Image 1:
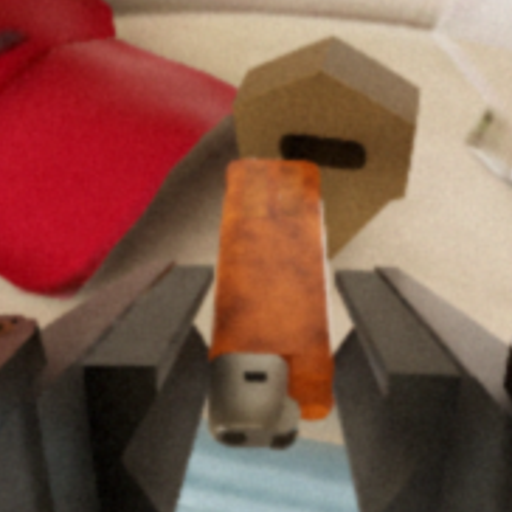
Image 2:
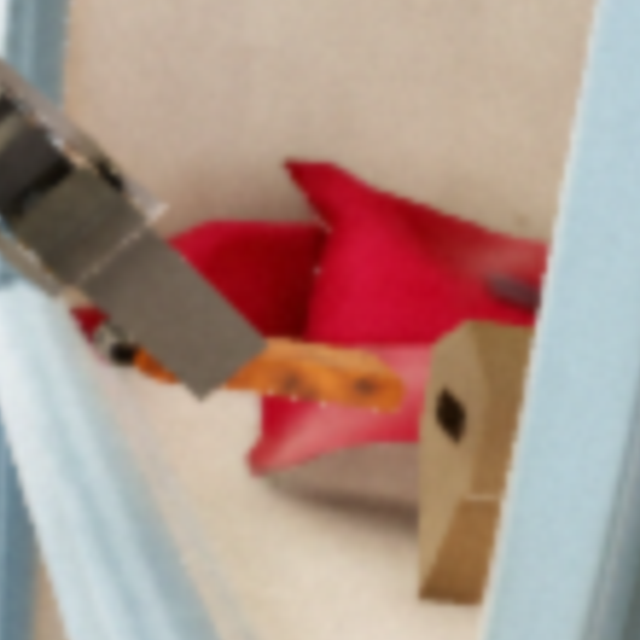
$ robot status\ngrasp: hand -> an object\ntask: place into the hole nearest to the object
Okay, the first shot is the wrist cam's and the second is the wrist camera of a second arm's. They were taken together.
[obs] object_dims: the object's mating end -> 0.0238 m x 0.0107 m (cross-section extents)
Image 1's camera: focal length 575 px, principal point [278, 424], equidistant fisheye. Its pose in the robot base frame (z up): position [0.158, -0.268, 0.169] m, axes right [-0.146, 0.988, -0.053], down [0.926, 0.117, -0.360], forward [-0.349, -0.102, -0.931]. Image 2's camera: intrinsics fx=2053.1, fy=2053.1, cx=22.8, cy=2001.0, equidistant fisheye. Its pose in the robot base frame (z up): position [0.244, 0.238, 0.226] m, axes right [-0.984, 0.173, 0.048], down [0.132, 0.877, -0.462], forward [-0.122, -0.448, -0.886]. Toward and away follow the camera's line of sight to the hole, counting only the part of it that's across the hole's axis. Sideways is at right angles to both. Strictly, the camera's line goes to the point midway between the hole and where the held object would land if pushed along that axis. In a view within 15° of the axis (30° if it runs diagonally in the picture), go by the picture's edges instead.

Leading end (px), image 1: [273, 174]
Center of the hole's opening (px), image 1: [322, 152]
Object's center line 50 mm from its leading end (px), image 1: [271, 320]
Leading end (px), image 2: [383, 383]
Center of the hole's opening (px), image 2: [450, 415]
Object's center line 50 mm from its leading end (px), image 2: [209, 358]
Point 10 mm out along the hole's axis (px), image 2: [413, 411]
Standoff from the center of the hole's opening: 15.8 mm
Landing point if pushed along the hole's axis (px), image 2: [442, 389]
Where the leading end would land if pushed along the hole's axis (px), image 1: [285, 136]
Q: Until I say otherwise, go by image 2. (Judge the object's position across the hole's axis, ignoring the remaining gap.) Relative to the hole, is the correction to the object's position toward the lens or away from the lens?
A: Toward the lens
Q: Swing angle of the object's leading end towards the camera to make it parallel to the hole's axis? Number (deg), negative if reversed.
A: 14.4
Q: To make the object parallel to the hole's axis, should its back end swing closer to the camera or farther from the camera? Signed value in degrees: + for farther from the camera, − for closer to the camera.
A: 14.4
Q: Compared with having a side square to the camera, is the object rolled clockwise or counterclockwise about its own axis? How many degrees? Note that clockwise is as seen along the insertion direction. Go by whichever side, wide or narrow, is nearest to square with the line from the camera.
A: Unclear from this view: probably between 39.0° clockwise and 6.0° clockwise. A closer look or another angle would help.
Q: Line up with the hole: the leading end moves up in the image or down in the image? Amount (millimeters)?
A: Down, 7.2 mm
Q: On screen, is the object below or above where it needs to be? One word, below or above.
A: above
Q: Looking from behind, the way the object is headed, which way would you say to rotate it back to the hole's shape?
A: Counterclockwise.
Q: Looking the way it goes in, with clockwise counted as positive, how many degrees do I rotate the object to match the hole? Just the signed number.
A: -5.1
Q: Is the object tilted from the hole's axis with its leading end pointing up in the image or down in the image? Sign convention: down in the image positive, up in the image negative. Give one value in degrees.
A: 3.5
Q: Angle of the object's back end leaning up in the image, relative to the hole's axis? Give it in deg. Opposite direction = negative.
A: 3.5
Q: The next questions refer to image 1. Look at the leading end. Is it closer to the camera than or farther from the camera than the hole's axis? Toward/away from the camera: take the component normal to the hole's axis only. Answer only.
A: Closer
